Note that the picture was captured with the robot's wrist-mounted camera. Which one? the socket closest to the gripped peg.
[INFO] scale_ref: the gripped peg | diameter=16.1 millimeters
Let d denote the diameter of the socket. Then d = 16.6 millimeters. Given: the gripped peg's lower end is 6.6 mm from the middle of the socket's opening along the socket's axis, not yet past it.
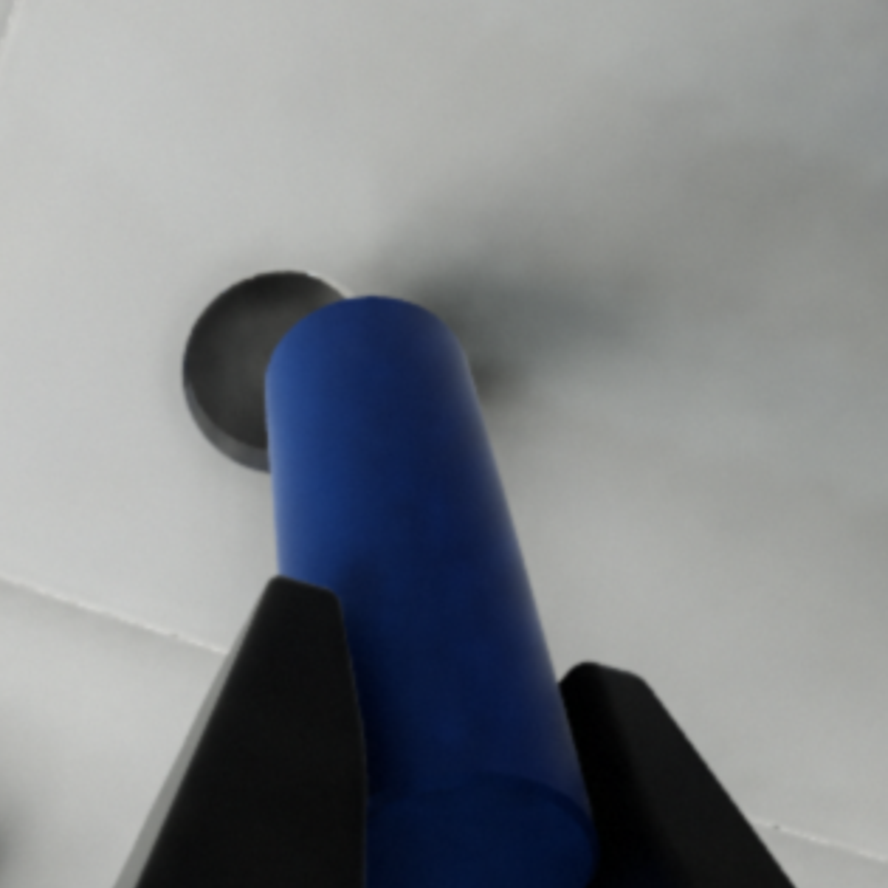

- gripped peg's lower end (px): [366, 383]
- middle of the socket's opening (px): [285, 373]
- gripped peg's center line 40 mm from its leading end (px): [430, 752]
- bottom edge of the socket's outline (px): [285, 473]
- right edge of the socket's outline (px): [387, 372]
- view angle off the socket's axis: 5°
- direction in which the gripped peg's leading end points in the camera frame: [-0.05, -0.61, 0.79]
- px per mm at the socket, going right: 12.1
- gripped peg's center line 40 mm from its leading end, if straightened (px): [443, 453]

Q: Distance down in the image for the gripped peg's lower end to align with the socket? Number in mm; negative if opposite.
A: -0.3

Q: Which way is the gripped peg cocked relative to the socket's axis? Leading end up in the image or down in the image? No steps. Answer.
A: up

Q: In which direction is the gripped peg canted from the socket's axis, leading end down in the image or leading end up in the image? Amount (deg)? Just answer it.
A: up, 27°

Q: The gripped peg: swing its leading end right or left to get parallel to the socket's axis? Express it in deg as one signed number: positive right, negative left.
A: 0
